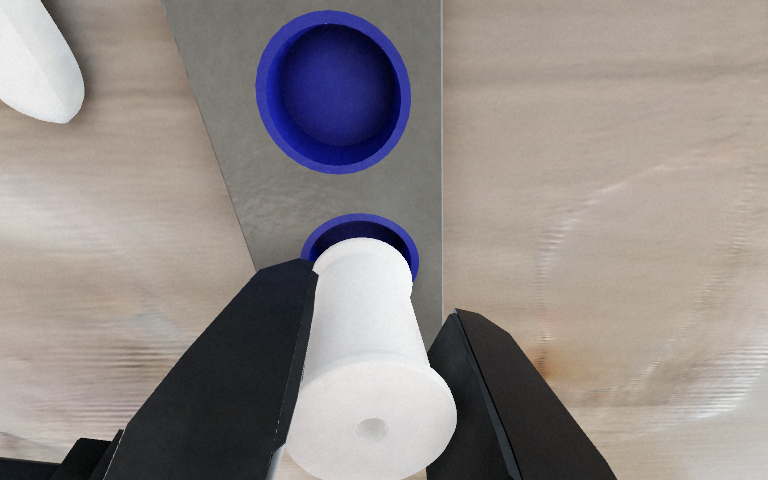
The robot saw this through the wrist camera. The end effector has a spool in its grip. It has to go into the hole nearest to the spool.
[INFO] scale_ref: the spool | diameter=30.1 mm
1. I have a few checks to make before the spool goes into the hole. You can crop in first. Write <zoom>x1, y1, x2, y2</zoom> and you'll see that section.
<zoom>150, 40, 590, 480</zoom>
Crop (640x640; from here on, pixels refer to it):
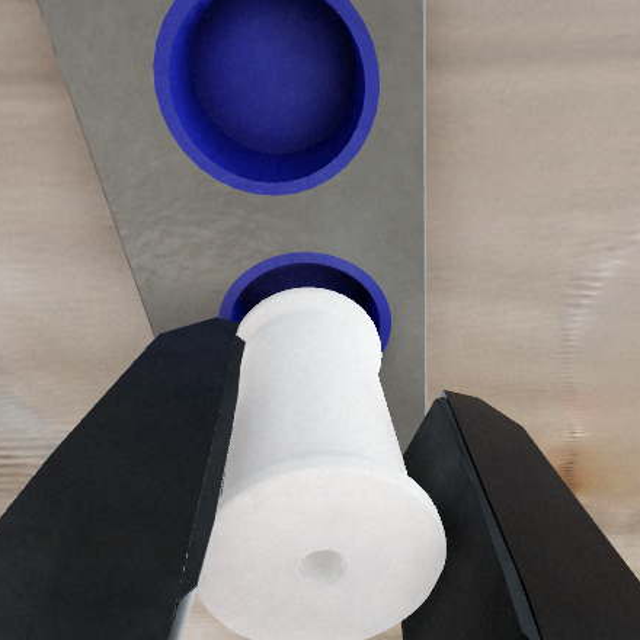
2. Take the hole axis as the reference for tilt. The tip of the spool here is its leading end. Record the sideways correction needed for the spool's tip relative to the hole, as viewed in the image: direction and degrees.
Right, 2°
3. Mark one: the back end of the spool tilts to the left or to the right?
right
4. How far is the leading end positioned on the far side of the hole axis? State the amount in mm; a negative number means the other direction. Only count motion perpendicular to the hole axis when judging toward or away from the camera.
4
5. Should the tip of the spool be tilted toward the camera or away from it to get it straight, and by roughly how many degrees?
Toward the camera, 8°
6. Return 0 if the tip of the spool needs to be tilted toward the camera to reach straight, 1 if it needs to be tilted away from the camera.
0
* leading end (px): (306, 354)
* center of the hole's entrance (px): (305, 328)
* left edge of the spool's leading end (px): (231, 356)
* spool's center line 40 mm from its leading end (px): (317, 508)
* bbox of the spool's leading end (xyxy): [231, 286, 379, 415]
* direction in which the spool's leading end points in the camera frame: [-0.10, -0.40, 0.91]
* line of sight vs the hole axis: 36°
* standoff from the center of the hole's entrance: 3 mm
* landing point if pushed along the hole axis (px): (306, 344)
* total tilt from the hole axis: 8°
